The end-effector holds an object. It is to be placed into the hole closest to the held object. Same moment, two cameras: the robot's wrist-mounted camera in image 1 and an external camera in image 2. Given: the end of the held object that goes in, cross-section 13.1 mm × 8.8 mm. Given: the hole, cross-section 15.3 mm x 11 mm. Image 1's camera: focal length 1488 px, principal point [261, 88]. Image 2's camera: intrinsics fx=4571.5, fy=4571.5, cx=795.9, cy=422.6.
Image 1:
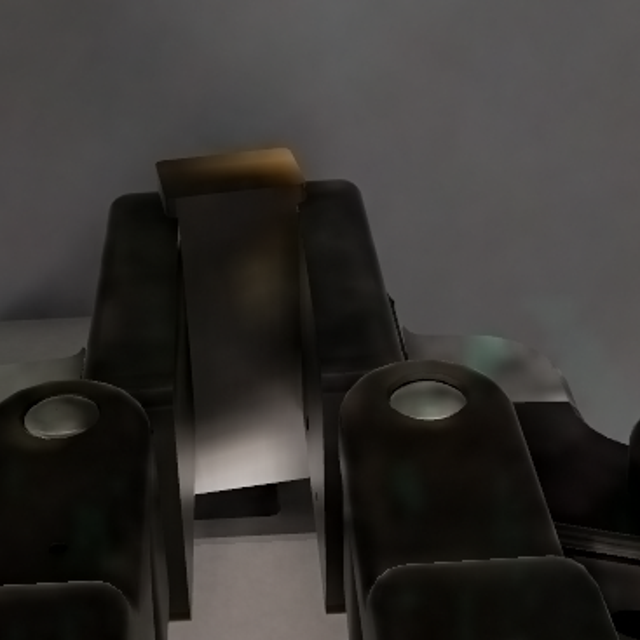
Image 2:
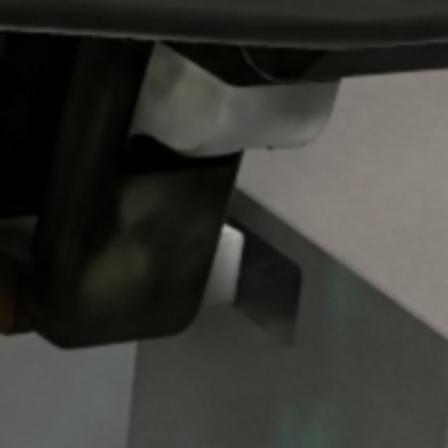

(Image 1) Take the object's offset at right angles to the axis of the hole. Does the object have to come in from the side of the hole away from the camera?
No

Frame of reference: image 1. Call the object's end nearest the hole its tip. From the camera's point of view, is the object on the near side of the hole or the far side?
The near side.

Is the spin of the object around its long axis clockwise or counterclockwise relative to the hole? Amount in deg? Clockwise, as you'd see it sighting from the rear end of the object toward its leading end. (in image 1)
10° counterclockwise

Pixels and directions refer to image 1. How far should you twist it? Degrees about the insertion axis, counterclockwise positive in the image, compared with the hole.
-10

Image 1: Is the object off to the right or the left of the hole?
It's off to the right.

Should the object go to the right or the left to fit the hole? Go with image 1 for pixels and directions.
It should go to the left.

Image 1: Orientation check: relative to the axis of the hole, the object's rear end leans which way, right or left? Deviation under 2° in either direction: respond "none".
none

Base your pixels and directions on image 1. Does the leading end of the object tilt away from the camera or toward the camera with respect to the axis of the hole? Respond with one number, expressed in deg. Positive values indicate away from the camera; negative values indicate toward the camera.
+11

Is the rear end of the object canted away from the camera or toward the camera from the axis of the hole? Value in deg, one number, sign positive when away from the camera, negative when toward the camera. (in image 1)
-11
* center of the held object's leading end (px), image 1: [244, 461]
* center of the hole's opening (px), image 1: [205, 495]
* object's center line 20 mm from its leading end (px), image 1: [235, 284]
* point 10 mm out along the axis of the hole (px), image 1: [200, 403]
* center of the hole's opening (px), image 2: [254, 278]
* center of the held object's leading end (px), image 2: [200, 252]
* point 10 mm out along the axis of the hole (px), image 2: [185, 302]
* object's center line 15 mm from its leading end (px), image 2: [97, 265]
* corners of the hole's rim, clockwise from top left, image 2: [216, 205], [303, 268], [292, 351], [206, 287]
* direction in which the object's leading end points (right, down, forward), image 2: [0.66, -0.12, 0.74]
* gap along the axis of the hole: 4.7 mm
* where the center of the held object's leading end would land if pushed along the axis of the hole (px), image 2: [232, 241]
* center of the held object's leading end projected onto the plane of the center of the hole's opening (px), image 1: [246, 504]
